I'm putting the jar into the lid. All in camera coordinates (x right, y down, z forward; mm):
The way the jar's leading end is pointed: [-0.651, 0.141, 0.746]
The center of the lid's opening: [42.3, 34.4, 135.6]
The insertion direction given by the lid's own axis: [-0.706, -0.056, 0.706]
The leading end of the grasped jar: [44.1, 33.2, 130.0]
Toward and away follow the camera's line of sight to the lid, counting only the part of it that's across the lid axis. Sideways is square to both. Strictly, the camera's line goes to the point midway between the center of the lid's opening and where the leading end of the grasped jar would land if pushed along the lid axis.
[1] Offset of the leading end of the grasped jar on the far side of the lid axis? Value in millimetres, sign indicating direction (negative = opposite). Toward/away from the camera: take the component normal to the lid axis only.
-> -3
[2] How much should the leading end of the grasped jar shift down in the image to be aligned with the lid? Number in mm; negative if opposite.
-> 1
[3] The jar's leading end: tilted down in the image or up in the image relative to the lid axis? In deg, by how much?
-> Down, 10°
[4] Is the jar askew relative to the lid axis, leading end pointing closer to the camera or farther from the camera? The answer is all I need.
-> Farther
